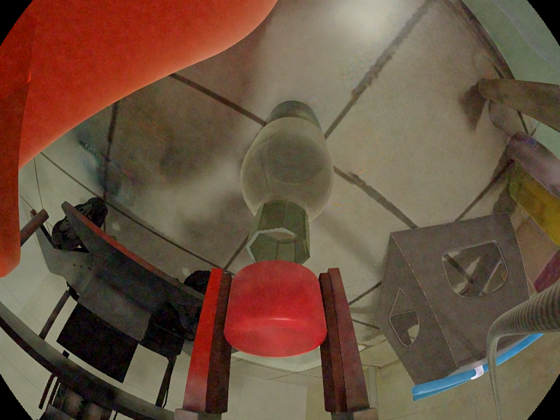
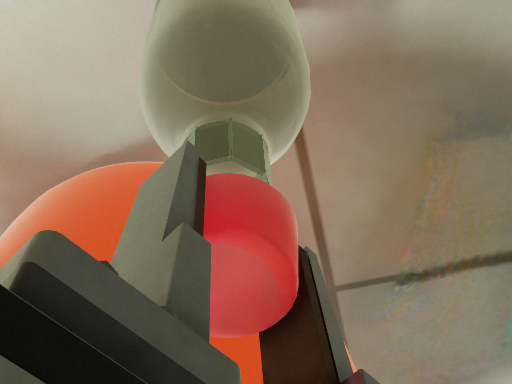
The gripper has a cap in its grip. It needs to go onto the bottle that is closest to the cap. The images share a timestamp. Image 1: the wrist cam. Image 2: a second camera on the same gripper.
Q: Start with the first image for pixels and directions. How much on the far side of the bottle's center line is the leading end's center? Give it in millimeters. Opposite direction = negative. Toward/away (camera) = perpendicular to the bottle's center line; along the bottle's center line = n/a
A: 2.8

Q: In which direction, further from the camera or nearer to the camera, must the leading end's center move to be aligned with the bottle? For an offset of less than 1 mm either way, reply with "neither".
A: nearer

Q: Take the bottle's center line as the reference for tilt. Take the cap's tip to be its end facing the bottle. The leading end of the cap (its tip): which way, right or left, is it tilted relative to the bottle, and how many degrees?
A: Left, 5.7°

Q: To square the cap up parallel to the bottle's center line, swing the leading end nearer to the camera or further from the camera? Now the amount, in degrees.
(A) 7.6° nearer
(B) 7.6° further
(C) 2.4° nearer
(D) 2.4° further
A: C

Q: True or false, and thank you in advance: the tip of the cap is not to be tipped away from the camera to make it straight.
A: True
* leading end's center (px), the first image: (275, 286)
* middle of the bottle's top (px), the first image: (277, 252)
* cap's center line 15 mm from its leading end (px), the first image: (275, 322)
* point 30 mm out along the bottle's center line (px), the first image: (269, 319)
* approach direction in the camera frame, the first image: [0.08, -0.57, 0.82]
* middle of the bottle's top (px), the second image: (224, 198)
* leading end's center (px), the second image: (231, 225)
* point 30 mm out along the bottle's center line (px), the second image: (224, 277)
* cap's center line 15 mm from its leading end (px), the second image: (226, 265)
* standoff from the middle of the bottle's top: 14.6 mm
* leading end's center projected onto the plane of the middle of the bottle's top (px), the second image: (231, 190)
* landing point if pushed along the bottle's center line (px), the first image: (278, 257)

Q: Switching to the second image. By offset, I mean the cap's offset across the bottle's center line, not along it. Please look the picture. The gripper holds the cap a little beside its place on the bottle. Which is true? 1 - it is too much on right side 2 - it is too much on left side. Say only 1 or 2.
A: 1
